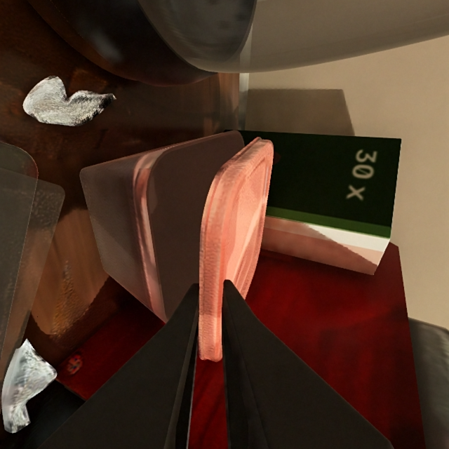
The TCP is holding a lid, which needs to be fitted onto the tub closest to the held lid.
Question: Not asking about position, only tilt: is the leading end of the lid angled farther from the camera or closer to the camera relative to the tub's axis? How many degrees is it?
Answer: 9.8 deg closer
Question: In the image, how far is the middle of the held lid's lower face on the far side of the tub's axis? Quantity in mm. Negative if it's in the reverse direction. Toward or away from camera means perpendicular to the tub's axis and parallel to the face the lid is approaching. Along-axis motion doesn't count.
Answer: 4.2
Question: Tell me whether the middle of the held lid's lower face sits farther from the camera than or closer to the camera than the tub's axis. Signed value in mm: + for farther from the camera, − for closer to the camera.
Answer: 4.2
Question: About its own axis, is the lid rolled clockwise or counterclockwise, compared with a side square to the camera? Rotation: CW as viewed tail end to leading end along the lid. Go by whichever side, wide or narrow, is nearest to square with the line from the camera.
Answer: counterclockwise
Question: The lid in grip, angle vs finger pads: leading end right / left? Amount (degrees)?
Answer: 69.7 deg left
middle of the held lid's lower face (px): [235, 239]
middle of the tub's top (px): [211, 221]
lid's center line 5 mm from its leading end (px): [243, 240]
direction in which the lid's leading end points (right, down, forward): [-0.95, -0.19, 0.25]
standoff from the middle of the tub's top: 15.9 mm
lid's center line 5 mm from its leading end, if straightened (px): [243, 241]
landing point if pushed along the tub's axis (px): [211, 233]
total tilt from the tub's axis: 9.8 deg
